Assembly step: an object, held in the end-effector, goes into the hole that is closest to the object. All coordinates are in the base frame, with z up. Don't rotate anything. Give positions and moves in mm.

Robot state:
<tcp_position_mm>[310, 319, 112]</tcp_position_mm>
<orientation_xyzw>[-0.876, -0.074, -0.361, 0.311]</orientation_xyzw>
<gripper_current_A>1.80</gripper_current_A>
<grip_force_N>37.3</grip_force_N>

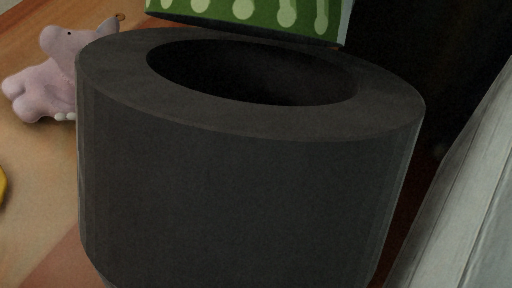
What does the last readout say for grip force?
37.3 N
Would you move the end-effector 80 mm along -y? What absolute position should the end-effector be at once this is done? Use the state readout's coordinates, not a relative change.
[310, 239, 112]
